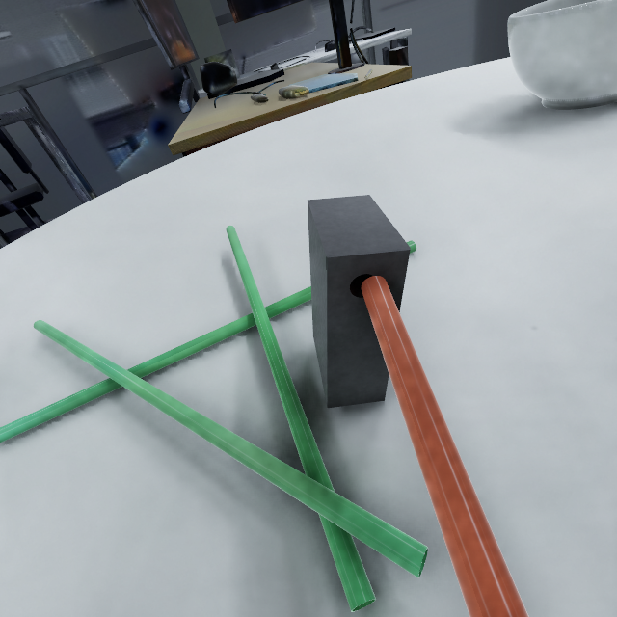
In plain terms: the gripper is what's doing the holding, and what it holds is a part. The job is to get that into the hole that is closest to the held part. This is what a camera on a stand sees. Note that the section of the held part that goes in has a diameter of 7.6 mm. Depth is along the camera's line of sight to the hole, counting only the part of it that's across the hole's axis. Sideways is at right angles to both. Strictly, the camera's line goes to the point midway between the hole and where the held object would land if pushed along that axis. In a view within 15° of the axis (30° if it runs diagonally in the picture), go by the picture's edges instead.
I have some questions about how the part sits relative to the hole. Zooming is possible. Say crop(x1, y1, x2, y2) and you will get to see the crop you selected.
crop(320, 250, 420, 350)
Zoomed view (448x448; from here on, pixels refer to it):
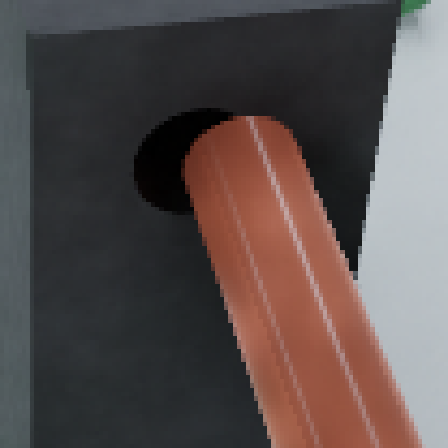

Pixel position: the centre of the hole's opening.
(195, 162)

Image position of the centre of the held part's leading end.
(239, 161)

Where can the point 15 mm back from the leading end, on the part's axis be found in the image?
(303, 327)

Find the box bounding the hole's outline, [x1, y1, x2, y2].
[132, 108, 258, 214]

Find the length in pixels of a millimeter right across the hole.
15.4

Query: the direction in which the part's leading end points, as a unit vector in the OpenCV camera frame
[-0.11, -0.69, 0.71]

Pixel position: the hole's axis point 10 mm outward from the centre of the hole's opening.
(237, 255)

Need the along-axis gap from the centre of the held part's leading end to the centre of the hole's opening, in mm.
1

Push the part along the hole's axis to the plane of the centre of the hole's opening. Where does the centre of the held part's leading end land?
(236, 155)

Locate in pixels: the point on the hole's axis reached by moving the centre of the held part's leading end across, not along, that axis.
(198, 169)

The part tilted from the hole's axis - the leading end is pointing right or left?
right

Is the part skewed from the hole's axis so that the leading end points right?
yes

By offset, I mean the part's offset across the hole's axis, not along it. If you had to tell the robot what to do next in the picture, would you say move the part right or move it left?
I'd say move it left.

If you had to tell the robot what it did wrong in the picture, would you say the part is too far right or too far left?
I'd say it's too far right.

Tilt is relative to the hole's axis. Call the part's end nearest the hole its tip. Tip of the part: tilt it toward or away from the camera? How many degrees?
Away, 4.9°

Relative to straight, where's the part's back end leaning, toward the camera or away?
It's leaning away from the camera.
